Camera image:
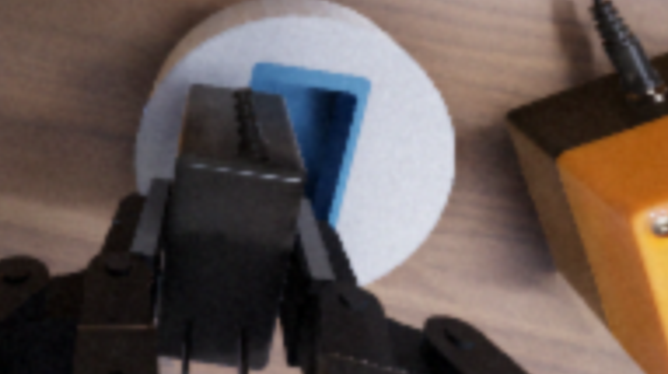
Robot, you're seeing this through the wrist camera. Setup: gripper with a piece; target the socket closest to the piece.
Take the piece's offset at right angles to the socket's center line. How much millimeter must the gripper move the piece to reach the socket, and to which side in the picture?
21 mm to the right
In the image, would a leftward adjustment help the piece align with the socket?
No
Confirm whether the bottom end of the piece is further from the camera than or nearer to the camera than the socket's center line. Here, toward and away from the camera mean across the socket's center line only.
Nearer
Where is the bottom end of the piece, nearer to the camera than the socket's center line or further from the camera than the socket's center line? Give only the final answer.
Nearer
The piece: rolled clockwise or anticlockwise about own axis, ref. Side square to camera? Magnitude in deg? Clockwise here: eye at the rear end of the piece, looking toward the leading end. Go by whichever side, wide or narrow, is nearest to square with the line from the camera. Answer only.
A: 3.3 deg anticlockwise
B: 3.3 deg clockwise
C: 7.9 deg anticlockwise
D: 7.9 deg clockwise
D
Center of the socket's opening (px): (291, 170)
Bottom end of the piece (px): (224, 169)
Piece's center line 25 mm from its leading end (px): (224, 218)
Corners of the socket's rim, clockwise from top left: (260, 79), (359, 93), (320, 253), (230, 239)
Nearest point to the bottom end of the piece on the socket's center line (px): (293, 178)
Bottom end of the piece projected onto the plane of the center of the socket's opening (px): (224, 162)
